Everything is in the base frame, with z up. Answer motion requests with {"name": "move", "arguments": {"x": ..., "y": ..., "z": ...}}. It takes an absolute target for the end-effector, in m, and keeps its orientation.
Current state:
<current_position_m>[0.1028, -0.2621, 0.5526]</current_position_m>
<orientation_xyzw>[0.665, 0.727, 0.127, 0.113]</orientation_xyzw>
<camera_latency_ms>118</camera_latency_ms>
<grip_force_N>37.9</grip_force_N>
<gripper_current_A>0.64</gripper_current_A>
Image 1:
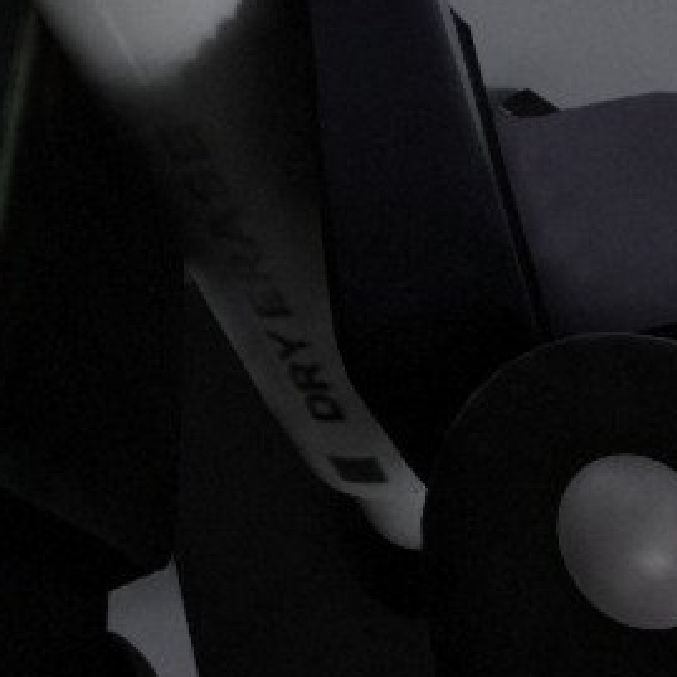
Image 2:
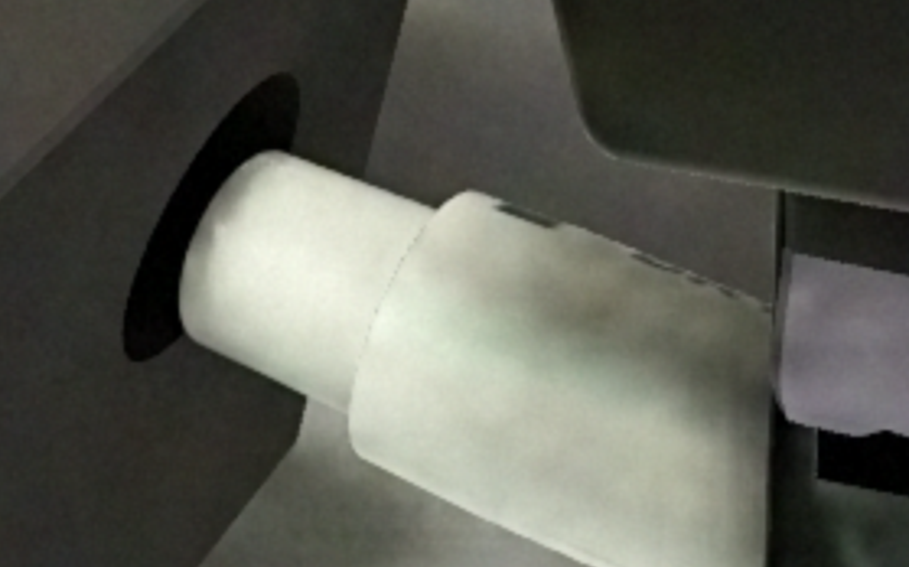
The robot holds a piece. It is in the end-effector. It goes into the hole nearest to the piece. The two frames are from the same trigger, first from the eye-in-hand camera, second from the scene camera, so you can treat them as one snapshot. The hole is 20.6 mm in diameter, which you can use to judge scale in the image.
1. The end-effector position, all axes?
[0.1028, -0.2621, 0.5526]
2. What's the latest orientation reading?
[0.665, 0.727, 0.127, 0.113]
